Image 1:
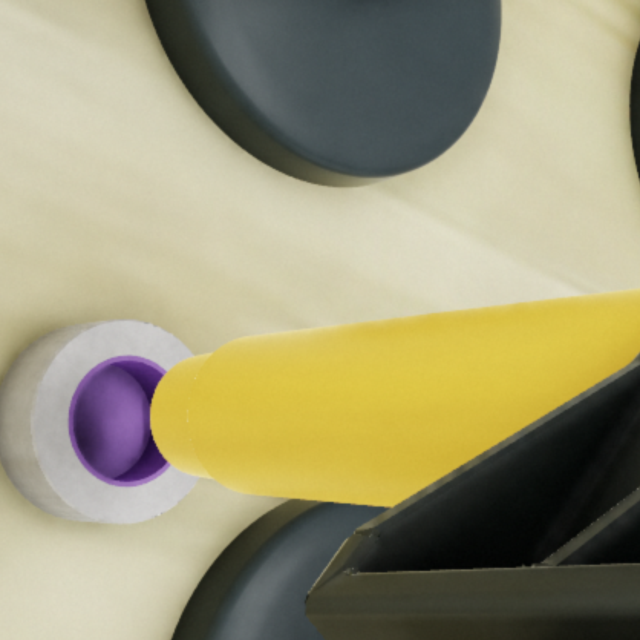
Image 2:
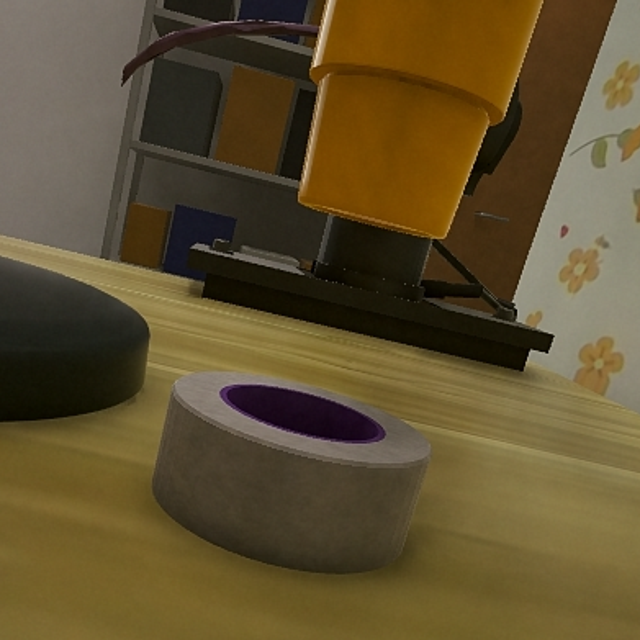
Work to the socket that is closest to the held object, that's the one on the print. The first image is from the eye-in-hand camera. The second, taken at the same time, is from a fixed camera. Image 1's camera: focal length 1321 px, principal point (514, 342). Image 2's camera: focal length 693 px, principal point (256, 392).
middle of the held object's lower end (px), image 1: (202, 415)
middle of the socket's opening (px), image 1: (129, 420)
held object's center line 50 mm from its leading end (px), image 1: (358, 413)
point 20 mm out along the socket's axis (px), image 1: (179, 419)
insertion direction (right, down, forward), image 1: [-0.72, 0.06, 0.69]
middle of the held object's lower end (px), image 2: (369, 221)
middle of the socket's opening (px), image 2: (302, 411)
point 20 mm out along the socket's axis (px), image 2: (332, 296)
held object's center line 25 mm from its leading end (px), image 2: (416, 56)
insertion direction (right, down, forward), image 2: [-0.23, 0.94, 0.23]
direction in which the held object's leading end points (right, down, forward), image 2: [-0.24, 0.94, 0.22]
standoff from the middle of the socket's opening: 32.9 mm
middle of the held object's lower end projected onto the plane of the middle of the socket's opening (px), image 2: (318, 414)
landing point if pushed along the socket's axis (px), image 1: (118, 418)

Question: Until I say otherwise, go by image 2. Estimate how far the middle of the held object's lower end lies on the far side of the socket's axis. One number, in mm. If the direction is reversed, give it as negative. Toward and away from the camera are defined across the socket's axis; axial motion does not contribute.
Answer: 0.6

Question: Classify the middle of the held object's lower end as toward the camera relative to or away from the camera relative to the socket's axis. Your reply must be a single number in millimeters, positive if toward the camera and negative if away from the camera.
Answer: -0.6

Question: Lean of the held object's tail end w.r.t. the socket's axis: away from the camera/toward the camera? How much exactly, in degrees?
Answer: away, 1°

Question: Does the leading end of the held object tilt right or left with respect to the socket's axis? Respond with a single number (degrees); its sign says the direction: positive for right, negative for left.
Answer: -1

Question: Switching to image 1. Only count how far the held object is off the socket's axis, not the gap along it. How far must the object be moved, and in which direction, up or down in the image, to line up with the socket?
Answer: 0.6 mm down
